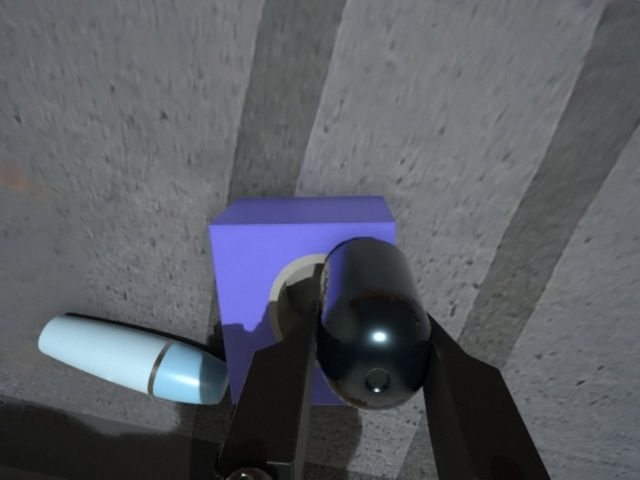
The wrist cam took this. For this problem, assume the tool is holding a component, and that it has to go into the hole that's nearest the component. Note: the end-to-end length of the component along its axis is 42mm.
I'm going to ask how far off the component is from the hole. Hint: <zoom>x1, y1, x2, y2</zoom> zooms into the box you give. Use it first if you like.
<zoom>220, 120, 520, 420</zoom>
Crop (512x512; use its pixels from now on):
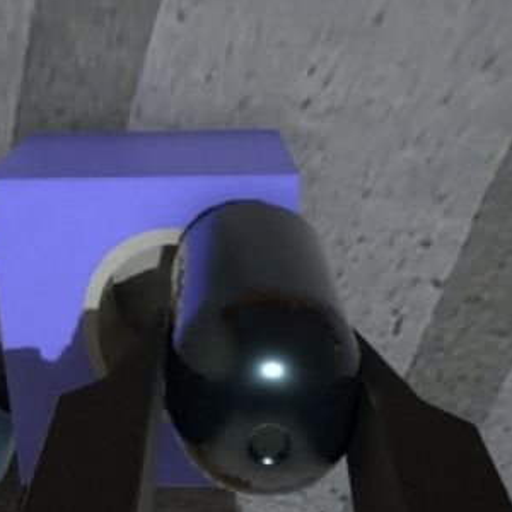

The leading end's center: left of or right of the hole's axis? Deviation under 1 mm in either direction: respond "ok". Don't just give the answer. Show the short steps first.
Leading end at [250, 287], hole at [177, 331]
Gap along the axis ≈ 6.1 mm
Pushed straight in, it lands at [248, 274]
Its miss has a component of 72.7 px right
Scale that way ≈ 4.75 px/mm
Offset = 72.7 / 4.75 = 15.3 mm
Final answer: right

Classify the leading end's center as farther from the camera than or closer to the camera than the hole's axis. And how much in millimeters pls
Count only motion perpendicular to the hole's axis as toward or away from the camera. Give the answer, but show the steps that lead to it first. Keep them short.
Leading end at [250, 287], hole at [177, 331]
Gap along the axis ≈ 6.1 mm
Pushed straight in, it lands at [248, 274]
Its miss has a component of 56.3 px closer to the camera
Scale that way ≈ 4.22 px/mm
Offset = 56.3 / 4.22 = 13.3 mm
Final answer: closer, 13.3 mm

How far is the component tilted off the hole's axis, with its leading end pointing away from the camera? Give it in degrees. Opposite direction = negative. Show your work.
Leading end at [250, 287]
30 mm back along its center line: [262, 389]
If it were straight, that would be at [263, 376]
The difference has a component of 13.0 px farther from the camera
At about 5.5 px/mm, that's 13.0 / 5.5 = 2.4 mm
Its back end leans asin(2.4 / 30) = 5° that way, so its leading end points closer to the camera
Final answer: -5

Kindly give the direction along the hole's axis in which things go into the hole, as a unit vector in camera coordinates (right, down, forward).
[0.05, -0.33, 0.94]

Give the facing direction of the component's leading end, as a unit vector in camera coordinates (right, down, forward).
[0.05, -0.41, 0.91]

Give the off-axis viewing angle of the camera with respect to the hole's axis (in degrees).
31°

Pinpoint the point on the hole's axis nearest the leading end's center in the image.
[175, 346]

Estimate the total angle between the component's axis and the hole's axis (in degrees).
5°
